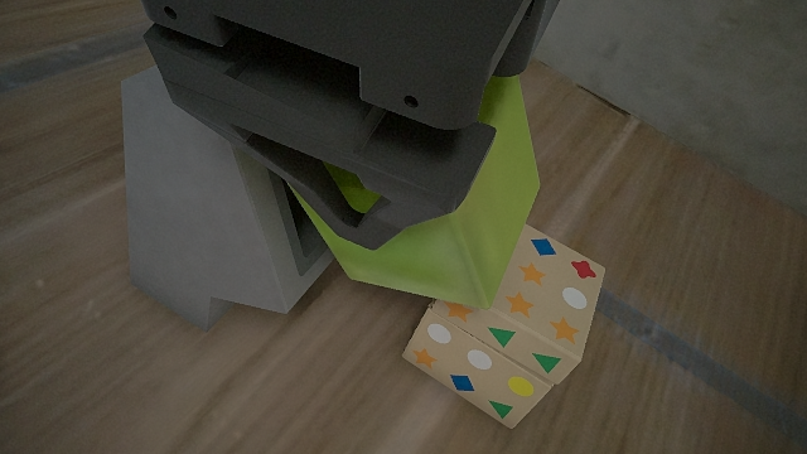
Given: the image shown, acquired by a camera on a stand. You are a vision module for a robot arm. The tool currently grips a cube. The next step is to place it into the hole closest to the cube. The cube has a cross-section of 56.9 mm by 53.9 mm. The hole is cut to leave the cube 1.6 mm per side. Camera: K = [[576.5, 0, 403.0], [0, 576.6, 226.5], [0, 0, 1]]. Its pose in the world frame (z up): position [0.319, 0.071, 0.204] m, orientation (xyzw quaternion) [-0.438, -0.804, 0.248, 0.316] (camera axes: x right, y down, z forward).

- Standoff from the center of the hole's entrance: 8.1 mm
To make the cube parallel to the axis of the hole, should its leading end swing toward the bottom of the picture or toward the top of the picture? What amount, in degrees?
0.7° down
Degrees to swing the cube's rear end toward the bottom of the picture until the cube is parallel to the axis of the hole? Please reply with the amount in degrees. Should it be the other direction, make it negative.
-0.7
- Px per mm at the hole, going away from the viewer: 1.5
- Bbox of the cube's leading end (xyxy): [282, 65, 410, 279]
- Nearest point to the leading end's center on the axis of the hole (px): (351, 149)
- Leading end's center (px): (356, 175)
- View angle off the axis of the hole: 57.3°
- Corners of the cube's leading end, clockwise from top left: (365, 65), (410, 171), (348, 279), (282, 180)
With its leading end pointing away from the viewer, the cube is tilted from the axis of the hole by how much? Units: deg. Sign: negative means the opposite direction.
4.9
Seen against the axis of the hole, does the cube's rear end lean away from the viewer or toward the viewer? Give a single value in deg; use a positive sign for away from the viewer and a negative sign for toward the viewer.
-4.9
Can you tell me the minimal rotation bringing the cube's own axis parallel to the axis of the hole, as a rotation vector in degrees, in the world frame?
[-2, -2, 4]
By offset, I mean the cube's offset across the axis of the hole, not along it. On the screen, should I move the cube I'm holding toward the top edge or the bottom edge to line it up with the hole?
top
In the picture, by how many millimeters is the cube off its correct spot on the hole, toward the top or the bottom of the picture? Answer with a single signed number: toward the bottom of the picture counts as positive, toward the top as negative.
+9.1 mm
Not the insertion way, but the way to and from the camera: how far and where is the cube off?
5.3 mm too far from the camera
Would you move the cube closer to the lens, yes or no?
Yes
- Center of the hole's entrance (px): (331, 147)
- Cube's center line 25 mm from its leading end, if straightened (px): (419, 181)
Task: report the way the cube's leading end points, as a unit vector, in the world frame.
[-0.08, -0.87, -0.49]
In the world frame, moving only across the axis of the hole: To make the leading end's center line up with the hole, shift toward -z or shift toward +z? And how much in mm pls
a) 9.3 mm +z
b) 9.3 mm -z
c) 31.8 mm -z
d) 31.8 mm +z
a
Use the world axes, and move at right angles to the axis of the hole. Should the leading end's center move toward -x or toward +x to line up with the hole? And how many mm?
0.0 mm
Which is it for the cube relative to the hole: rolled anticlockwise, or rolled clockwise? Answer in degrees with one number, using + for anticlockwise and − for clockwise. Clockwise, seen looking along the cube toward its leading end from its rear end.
17.6
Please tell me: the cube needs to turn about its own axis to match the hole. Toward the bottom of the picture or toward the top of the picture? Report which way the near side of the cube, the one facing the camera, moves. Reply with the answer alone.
Up
